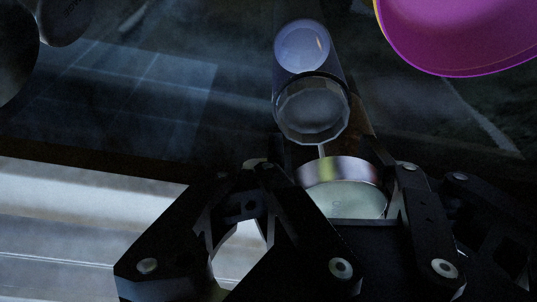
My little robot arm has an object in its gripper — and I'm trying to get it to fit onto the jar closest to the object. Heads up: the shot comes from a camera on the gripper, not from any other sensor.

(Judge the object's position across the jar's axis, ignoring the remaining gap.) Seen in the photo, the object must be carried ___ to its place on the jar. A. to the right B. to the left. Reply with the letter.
B
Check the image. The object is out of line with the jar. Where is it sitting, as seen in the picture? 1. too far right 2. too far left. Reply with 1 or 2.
1
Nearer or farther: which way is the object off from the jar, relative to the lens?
Farther
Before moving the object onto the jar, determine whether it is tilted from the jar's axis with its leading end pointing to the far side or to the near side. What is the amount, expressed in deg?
5° to the near side
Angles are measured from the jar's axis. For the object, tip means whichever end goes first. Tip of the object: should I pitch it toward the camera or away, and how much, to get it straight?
Away, 5°
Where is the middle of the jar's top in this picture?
[313, 118]
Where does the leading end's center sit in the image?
[331, 186]
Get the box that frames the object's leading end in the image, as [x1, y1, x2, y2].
[285, 155, 380, 211]
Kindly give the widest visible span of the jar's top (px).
73
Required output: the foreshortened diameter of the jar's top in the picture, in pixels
57
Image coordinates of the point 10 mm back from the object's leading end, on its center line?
[335, 205]
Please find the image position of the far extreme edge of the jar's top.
[317, 145]
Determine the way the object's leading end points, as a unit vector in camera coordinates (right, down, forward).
[0.00, -0.74, 0.68]
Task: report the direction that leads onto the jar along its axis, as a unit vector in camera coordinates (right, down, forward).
[0.02, -0.68, 0.74]
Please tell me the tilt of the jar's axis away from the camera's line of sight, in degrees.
37
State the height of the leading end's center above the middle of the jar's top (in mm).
34
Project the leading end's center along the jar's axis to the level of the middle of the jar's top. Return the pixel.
[323, 138]
